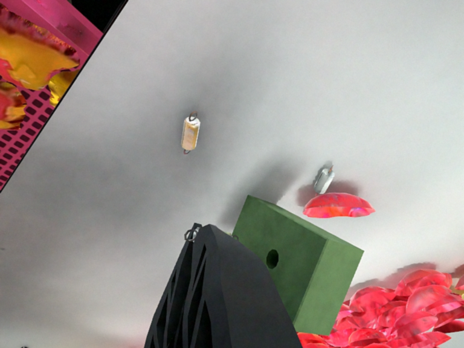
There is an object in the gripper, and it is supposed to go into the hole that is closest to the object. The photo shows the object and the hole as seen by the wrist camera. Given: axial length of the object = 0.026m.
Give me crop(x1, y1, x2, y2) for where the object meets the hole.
crop(160, 168, 340, 348)
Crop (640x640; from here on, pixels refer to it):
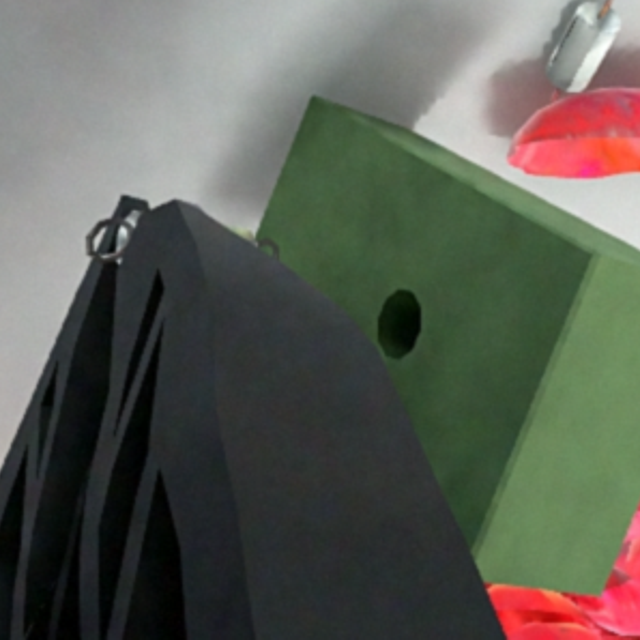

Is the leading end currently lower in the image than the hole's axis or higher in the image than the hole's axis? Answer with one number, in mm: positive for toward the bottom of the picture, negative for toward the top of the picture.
-3.7

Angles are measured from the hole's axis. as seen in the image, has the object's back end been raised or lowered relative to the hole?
it's been lowered.

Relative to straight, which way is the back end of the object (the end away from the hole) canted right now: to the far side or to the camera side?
Camera side

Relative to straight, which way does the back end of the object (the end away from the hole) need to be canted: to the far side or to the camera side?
Far side

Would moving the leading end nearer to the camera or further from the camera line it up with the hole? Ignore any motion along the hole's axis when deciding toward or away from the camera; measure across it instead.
Further

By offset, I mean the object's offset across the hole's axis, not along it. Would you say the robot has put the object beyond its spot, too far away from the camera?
No

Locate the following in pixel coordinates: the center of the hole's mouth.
(398, 323)

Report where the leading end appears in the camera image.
(279, 262)

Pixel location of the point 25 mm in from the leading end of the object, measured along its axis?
(97, 238)

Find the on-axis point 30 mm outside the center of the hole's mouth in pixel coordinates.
(211, 276)

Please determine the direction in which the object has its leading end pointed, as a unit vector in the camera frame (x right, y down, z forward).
[0.82, 0.23, 0.53]

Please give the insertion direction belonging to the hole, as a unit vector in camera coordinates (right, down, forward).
[0.84, 0.32, 0.43]

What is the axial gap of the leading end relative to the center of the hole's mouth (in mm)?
24.6 mm

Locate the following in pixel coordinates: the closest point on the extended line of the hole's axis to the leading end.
(248, 285)

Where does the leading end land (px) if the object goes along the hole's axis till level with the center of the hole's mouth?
(432, 303)

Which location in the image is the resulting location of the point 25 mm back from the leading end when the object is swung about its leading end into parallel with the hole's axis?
(95, 212)
